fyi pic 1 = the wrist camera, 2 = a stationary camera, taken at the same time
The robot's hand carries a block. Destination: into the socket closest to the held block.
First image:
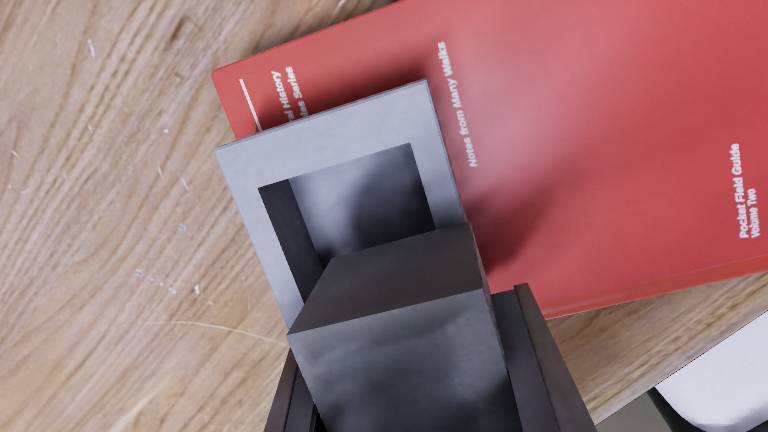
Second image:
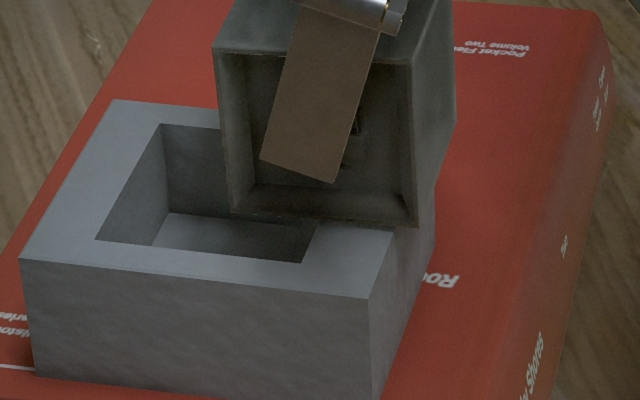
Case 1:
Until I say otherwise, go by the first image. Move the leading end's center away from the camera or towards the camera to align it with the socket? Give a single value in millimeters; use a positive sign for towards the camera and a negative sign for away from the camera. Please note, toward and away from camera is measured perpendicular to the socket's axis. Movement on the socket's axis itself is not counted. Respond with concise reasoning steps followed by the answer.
The first image: leading end at (419, 303), socket at (356, 239)
The second image: leading end at (346, 165), socket at (226, 190)
Let g be the gap along the axis, d the offset away from the first image's camera, and s the offset to the right in the first image
s ≈ 28.6 mm
In the first image it looks 12.6 mm out along the axis: 0.39 g + 0.9 d - 0.19 s = 12.6
In the second image it looks 4.0 mm out along the axis: 0.82 g - 0.42 d + 0.38 s = 4.0
Solving: g = 1.5 mm, d = 19.4 mm
So: 19.4

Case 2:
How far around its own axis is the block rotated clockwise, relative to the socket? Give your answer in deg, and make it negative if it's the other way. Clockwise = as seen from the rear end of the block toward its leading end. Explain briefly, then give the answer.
Across its leading end, its midline runs from (354, 318) to (489, 286)
Matched to the socket, that would run from (353, 317) to (489, 287)
So it's rolled about 1° counterclockwise
So: -1

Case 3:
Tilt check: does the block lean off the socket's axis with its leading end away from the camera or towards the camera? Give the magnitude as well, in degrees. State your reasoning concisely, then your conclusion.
If it were straight, the block would be seen about 29° from end-on
It's seen about 28° from end-on
Its rear end leans 29 - 28 = 1° towards the camera, so its leading end points away from the camera
So: Away, 1°

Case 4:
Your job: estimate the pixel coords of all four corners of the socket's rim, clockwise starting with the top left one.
(257, 187), (410, 142), (454, 289), (311, 322)

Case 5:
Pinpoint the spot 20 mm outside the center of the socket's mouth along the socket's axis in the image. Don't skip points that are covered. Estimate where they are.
(347, 261)

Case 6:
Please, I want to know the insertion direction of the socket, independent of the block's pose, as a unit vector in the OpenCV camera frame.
[0.11, -0.31, 0.94]

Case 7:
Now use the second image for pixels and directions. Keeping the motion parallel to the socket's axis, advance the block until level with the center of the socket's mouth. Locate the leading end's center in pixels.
(346, 170)

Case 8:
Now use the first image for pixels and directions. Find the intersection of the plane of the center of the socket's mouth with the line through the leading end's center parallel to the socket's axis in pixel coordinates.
(419, 301)
